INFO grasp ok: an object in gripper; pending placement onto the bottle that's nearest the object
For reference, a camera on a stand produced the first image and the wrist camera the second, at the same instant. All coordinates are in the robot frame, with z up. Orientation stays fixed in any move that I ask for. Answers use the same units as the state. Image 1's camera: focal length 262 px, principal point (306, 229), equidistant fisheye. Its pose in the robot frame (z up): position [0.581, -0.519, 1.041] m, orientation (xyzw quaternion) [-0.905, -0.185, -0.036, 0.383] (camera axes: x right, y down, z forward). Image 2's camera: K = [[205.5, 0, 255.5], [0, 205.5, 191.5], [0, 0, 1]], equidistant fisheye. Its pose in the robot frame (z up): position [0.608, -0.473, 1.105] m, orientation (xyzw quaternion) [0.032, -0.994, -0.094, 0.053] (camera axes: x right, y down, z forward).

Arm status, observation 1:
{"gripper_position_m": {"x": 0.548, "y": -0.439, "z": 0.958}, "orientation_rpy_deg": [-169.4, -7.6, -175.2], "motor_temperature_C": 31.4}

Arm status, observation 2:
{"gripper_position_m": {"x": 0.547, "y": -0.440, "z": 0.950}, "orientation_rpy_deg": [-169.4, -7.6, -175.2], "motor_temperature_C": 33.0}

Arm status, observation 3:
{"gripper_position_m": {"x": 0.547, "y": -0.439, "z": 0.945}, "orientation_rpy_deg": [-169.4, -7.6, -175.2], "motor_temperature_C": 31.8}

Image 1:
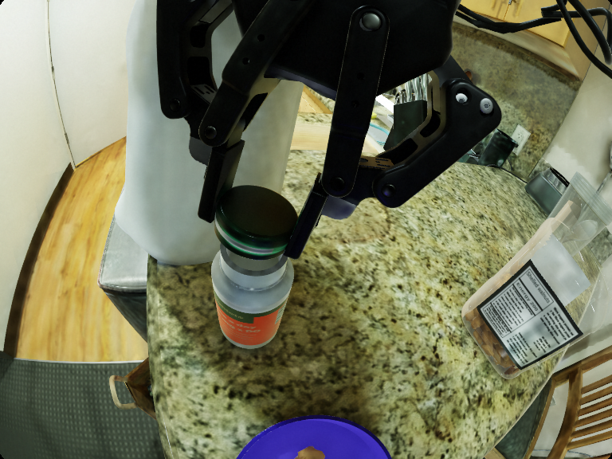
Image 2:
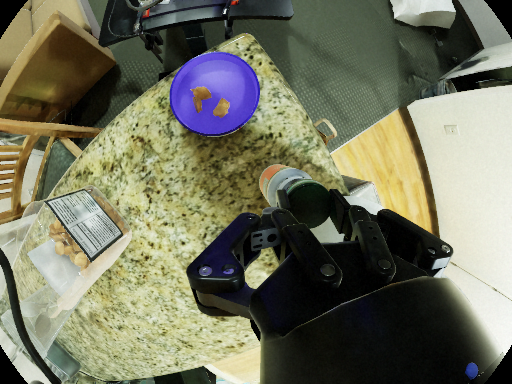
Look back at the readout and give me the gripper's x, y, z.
{"x": 0.547, "y": -0.439, "z": 0.945}

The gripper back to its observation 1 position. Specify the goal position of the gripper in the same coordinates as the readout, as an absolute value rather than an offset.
{"x": 0.548, "y": -0.439, "z": 0.958}

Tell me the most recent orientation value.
[-169.4, -7.6, -175.2]
